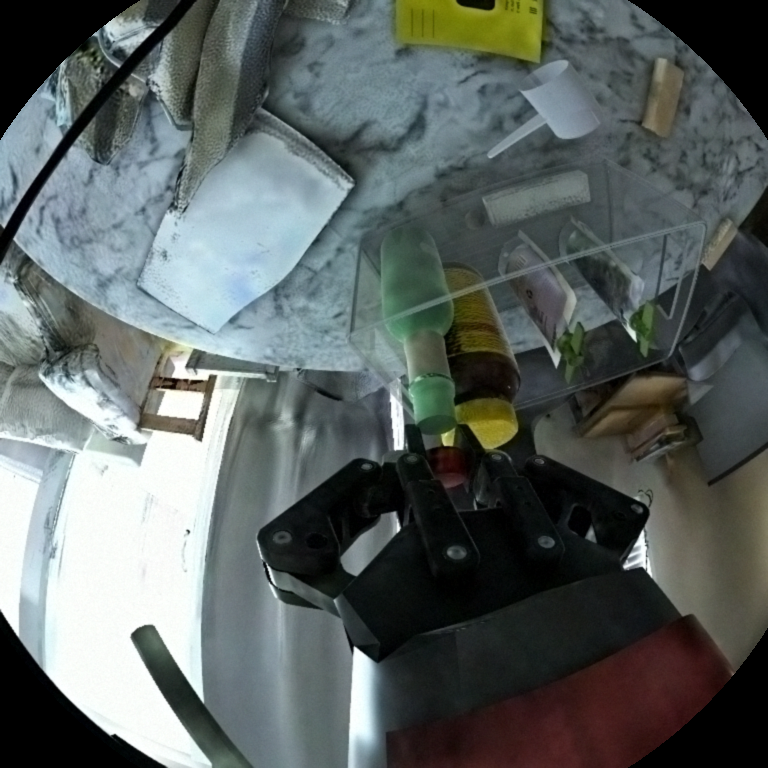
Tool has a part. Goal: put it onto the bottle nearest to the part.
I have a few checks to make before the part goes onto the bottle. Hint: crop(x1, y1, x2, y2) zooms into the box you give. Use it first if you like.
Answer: crop(380, 390, 490, 500)
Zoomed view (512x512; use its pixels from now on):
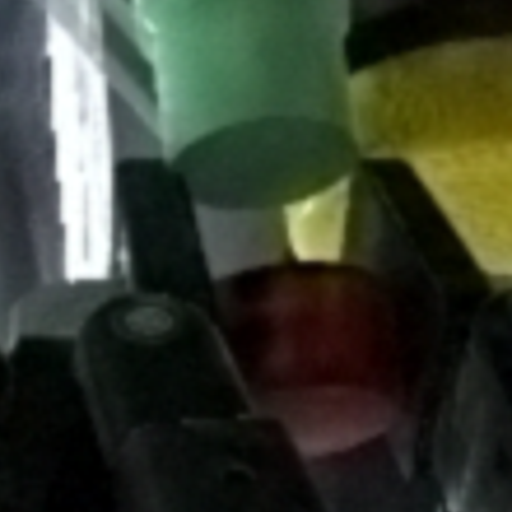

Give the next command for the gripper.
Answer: Swing the part's tail end 3 degrees farther from the camera, pivoting on its leading end. Move the part 2.1 mm closer to the camera. Then guide it straight on.

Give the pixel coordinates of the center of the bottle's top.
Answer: (263, 167)

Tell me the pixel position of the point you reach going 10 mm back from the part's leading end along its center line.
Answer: (290, 396)

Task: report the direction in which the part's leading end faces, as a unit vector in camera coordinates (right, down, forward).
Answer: [-0.02, -0.78, 0.63]

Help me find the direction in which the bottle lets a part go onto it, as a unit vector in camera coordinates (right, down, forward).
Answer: [-0.03, -0.80, 0.59]

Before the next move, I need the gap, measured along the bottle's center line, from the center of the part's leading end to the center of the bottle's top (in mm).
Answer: 16.6 mm

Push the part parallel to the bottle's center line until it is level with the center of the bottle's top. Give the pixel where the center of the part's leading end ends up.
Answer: (263, 176)
